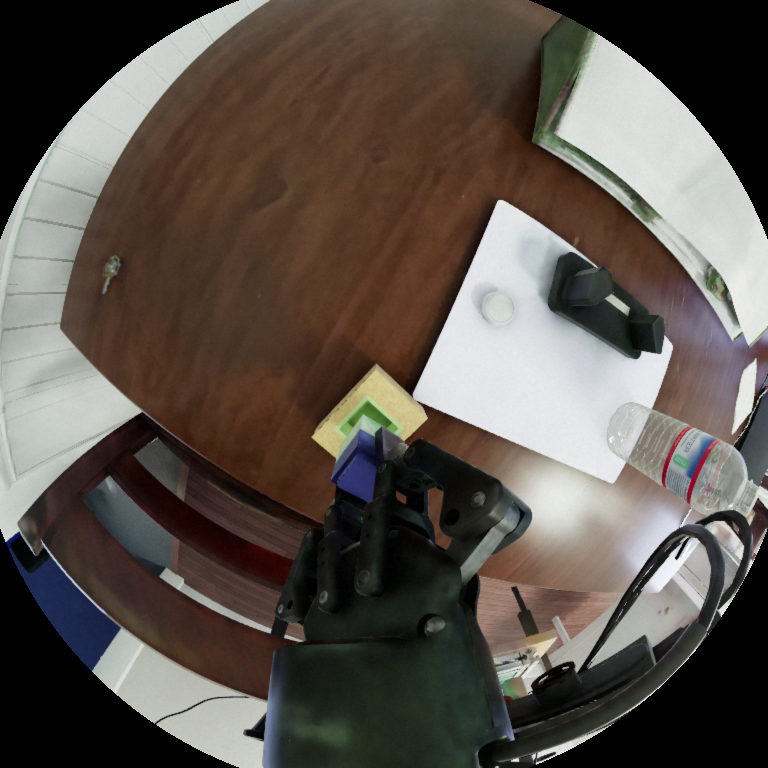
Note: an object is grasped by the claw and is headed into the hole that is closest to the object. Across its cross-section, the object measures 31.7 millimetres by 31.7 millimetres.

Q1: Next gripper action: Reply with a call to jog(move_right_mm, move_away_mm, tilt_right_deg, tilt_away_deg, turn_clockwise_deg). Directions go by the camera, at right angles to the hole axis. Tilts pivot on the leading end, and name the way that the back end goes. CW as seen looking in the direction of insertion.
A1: jog(-2.2, -0.1, 0, -9, 10)

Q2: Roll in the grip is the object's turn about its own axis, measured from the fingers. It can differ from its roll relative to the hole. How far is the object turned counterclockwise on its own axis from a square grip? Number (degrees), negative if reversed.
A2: +9

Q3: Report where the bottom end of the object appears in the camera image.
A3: (370, 441)

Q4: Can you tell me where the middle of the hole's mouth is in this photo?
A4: (368, 429)

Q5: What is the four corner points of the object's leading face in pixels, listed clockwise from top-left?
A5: (362, 413), (401, 436), (376, 466), (339, 446)

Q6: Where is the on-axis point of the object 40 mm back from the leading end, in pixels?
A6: (366, 478)

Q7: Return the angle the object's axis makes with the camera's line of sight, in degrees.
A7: 33 degrees

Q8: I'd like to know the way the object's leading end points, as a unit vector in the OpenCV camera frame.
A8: [0.01, -0.35, 0.94]

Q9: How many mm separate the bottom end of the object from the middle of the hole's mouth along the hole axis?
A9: 24 mm

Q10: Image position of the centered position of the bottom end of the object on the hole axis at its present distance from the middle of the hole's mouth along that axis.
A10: (367, 441)

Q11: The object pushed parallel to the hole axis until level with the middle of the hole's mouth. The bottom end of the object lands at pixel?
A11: (371, 429)

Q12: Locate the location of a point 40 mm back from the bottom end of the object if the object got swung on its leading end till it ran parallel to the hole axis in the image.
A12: (367, 469)
